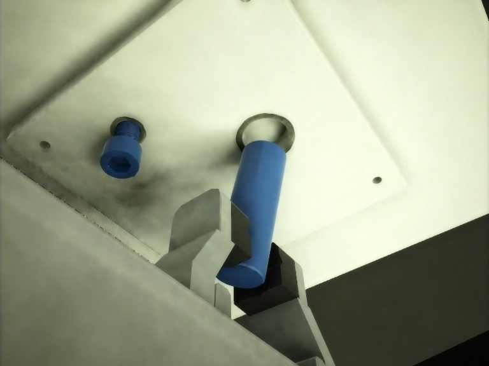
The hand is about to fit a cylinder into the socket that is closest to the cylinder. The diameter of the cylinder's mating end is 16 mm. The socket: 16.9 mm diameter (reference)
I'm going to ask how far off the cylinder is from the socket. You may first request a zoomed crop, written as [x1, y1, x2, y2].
[160, 110, 390, 340]
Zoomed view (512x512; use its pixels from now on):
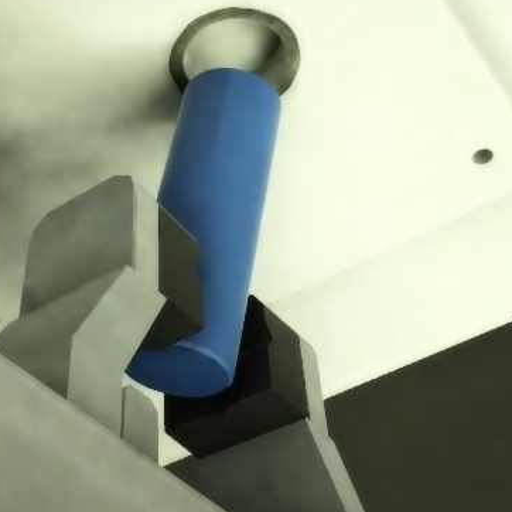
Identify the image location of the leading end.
[233, 100]
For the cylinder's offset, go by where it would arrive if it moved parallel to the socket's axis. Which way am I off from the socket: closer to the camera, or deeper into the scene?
Deeper into the scene.
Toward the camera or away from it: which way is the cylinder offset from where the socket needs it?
Away
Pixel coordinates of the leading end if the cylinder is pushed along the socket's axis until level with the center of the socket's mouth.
[231, 78]
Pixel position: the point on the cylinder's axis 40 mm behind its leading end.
[187, 313]
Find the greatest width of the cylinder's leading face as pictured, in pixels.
98 px
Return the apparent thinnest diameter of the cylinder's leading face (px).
65 px
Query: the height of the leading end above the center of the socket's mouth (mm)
6 mm
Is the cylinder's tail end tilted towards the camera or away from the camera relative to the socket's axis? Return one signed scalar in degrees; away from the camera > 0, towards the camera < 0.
8
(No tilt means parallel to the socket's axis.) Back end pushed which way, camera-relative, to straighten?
Toward the camera.
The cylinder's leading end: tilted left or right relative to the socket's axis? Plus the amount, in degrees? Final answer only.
right, 13°
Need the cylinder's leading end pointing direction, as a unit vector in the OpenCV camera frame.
[0.18, -0.77, 0.61]
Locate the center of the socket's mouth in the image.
[235, 62]
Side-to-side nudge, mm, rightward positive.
1 mm
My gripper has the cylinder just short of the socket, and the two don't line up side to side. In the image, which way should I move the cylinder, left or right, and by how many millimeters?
Right, 1 mm
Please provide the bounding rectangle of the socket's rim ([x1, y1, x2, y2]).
[183, 18, 286, 102]
